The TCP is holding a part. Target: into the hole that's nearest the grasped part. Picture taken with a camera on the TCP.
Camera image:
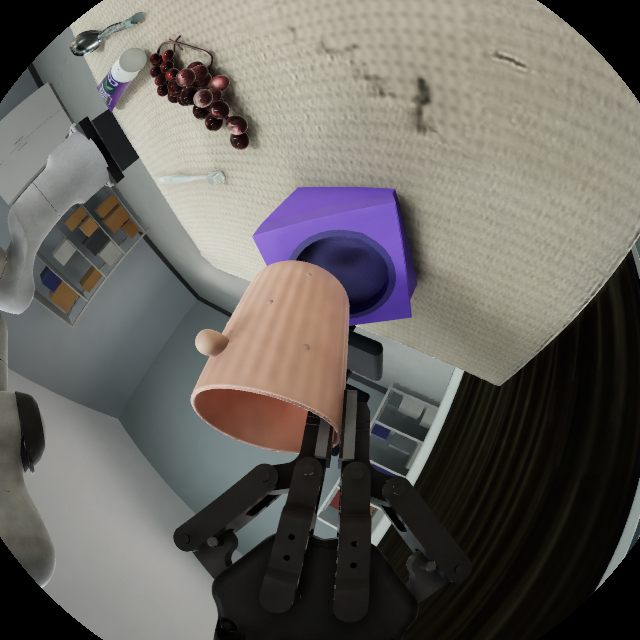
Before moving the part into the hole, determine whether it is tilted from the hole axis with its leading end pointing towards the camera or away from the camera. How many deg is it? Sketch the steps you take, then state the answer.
Leading end at (298, 302)
50 mm back along its center line: (282, 356)
If it were straight, that would be at (283, 357)
The difference has a component of 0.4 px towards the camera
At about 0.96 px/mm, that's 0.4 / 0.96 = 0.4 mm
Its tail end leans asin(0.4 / 50) = 0° that way
So: 0°
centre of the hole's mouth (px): (340, 279)
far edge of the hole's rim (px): (331, 313)
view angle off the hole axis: 36°
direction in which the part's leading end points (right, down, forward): [0.13, -0.69, 0.71]
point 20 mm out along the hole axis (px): (338, 294)
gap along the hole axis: 34.7 mm
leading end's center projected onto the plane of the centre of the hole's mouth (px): (306, 275)
